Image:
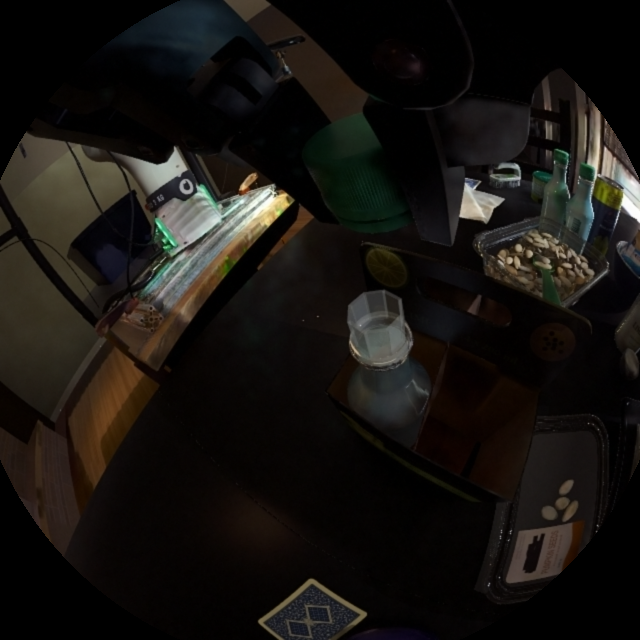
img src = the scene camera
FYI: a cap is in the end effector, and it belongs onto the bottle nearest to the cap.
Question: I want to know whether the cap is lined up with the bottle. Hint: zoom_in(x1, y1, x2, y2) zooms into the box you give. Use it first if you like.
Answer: zoom_in(260, 100, 570, 410)
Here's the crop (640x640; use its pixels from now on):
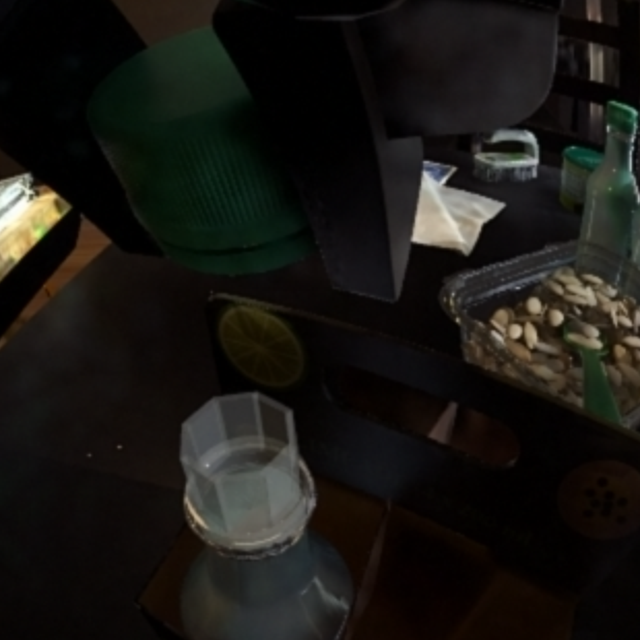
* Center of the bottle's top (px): (237, 434)
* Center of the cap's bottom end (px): (249, 201)
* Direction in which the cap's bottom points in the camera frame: [0.41, 0.38, 0.83]
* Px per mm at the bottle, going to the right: 5.9
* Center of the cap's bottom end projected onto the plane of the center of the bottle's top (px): (283, 422)
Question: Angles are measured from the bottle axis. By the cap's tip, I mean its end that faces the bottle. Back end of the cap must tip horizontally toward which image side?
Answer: Right
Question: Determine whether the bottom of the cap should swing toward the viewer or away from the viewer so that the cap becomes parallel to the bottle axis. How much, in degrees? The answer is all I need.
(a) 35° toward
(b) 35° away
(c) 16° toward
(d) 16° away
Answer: c
